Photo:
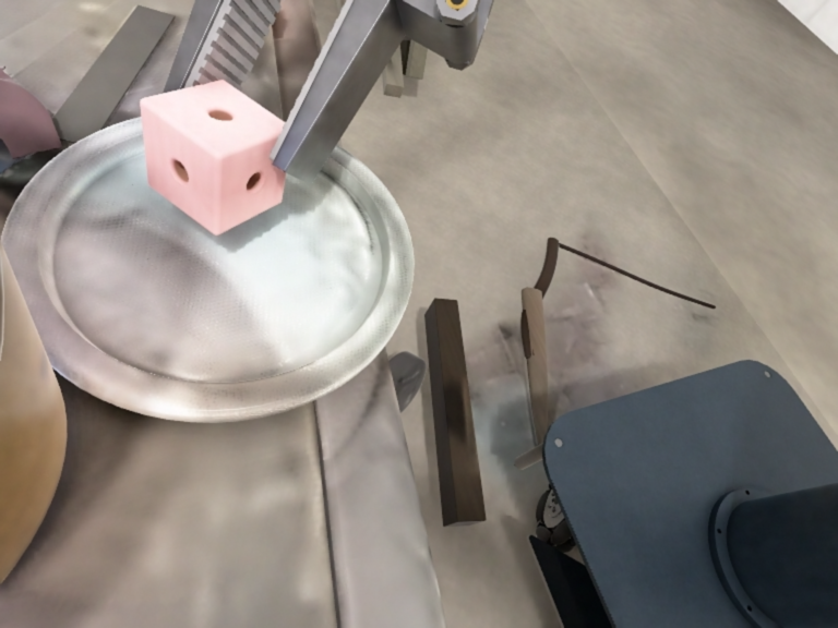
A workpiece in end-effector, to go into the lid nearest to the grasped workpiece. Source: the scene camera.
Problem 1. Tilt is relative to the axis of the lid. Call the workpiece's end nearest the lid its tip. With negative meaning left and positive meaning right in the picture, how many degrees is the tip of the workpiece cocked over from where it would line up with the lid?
-6°

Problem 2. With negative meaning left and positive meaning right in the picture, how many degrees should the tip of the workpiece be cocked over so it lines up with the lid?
6°

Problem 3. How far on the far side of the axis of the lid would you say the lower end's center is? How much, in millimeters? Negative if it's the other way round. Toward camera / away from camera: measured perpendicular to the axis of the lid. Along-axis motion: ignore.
5.9

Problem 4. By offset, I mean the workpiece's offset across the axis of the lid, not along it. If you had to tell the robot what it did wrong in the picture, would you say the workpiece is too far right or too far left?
I'd say it's too far left.

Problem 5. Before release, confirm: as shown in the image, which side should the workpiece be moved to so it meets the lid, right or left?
Right

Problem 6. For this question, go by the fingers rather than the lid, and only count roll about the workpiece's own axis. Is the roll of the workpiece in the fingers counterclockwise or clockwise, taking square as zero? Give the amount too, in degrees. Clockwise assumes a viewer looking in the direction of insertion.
8 degrees clockwise

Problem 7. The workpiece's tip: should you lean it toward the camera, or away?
away

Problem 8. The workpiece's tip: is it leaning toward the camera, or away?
toward

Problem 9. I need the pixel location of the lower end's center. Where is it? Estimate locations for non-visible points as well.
[218, 194]

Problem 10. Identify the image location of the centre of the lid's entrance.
[233, 232]

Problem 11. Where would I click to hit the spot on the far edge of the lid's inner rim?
[221, 123]

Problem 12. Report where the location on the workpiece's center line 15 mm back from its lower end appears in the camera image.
[219, 156]

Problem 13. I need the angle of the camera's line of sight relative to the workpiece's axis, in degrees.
51

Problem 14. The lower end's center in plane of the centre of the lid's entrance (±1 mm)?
no

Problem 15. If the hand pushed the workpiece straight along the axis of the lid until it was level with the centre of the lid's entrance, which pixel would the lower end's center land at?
[221, 220]
